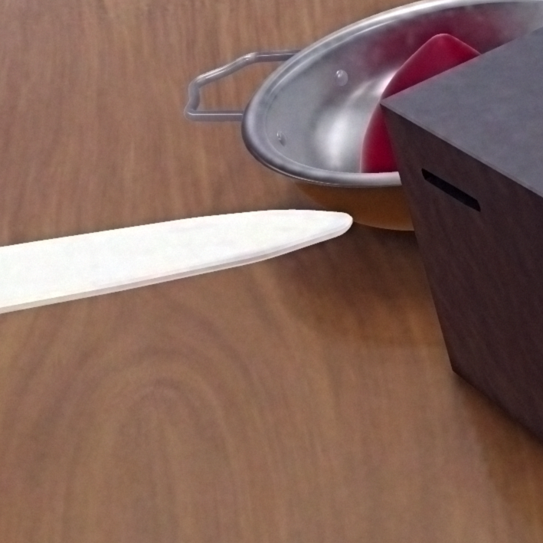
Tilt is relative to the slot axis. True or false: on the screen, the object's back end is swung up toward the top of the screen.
True

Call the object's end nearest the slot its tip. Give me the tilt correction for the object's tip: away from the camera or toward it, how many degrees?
Toward the camera, 8°

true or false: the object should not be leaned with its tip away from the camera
true

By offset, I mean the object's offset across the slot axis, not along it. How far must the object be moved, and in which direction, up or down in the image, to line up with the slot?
3.0 mm down

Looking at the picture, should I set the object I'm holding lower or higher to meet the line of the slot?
lower

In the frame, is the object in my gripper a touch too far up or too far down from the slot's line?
up

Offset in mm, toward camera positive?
15.5 mm

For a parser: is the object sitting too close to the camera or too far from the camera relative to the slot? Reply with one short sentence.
It is too close to the camera.

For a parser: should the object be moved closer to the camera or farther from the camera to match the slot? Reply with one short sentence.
It should be moved farther from the camera.
